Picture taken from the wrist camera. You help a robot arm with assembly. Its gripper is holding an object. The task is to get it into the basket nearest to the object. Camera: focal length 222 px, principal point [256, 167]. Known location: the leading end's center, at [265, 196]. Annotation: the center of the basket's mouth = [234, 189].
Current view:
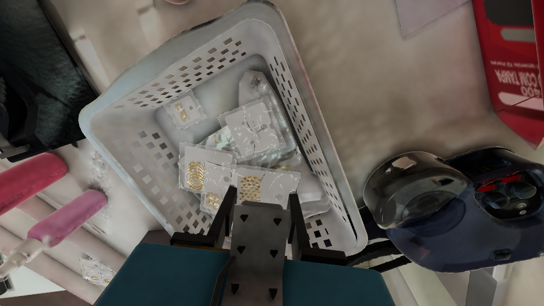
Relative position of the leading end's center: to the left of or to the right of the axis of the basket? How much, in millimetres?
Right, 30 mm
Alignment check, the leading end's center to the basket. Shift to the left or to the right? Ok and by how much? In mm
Left, 30 mm
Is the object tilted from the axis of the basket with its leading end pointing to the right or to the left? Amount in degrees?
Right, 1°
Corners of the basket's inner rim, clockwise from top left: [83, 121], [268, 5], [362, 247], [216, 283]
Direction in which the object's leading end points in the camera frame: [0.11, -0.47, 0.88]
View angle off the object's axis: 35°
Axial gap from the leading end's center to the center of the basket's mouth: 6 mm
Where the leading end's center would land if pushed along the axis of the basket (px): [266, 192]
